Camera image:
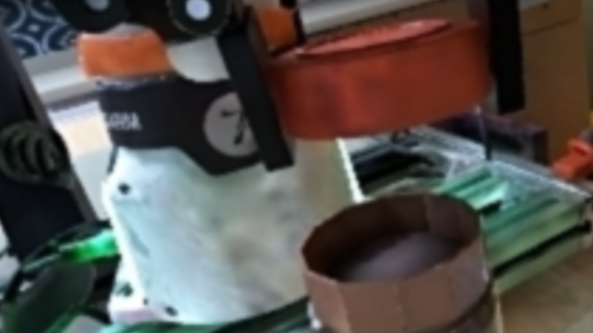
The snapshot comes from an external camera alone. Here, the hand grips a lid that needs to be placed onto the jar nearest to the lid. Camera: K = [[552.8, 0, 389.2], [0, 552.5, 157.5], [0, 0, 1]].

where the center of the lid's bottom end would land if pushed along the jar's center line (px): x=406, y=210
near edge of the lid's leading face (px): x=393, y=133
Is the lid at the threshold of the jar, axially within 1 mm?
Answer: no
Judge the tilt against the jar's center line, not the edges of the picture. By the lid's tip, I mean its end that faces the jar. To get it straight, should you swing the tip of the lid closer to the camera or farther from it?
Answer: farther
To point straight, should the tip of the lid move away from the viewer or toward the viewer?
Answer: away
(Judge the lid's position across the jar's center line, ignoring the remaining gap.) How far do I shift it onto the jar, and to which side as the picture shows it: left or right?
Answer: 6 mm to the left
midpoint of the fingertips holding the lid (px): x=392, y=135
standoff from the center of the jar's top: 31 mm
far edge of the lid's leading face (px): x=379, y=86
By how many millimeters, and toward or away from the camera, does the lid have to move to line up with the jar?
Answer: 10 mm toward the camera.
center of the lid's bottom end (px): x=385, y=105
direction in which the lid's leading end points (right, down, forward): [0.19, 0.93, 0.31]
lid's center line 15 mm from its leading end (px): x=374, y=49
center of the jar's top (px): x=388, y=231
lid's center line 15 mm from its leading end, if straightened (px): x=373, y=49
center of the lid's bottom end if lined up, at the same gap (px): x=364, y=120
